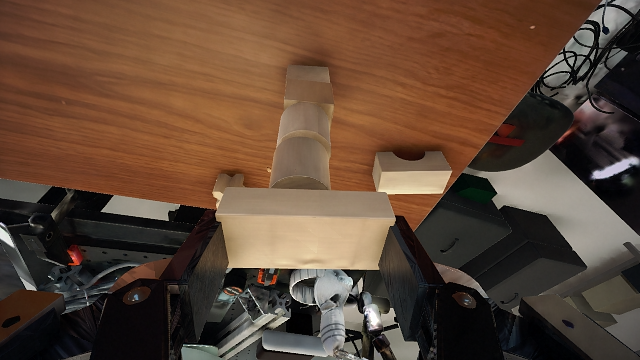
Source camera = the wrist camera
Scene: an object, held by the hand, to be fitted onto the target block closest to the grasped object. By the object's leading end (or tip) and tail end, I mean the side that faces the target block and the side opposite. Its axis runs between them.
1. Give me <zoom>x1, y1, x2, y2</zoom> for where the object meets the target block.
<zoom>200, 100, 420, 320</zoom>
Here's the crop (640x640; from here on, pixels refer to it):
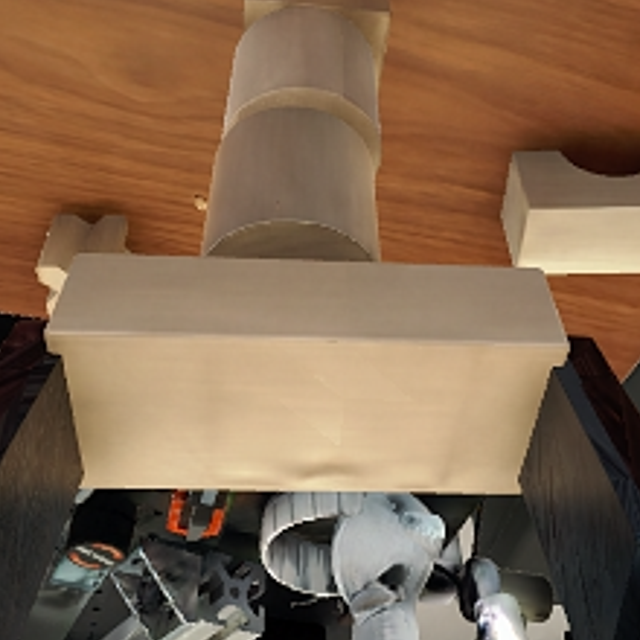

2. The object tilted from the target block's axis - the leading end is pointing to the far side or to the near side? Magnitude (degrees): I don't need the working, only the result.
6° to the far side

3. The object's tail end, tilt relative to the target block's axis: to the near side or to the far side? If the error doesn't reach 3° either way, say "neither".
Near side
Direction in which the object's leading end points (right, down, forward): [-0.03, -0.60, 0.80]

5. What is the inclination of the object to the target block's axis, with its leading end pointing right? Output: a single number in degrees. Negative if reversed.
0
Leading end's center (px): (309, 338)
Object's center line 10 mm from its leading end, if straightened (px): (308, 398)

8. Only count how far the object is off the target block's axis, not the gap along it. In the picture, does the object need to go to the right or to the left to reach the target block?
It needs to go to the left.
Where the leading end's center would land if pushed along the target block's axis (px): (310, 270)

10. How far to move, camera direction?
4.4 mm away from the camera.

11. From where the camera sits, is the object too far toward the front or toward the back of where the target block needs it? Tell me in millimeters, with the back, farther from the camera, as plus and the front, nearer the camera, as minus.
-4.4 mm
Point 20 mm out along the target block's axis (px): (287, 397)
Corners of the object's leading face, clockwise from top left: (74, 249), (543, 265), (504, 411), (100, 403)
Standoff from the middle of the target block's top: 13.2 mm
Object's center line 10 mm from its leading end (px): (308, 392)

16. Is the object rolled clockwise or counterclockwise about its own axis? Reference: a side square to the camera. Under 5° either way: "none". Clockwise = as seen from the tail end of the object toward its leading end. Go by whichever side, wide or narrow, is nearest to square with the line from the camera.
none
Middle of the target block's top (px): (291, 289)
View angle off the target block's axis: 47°
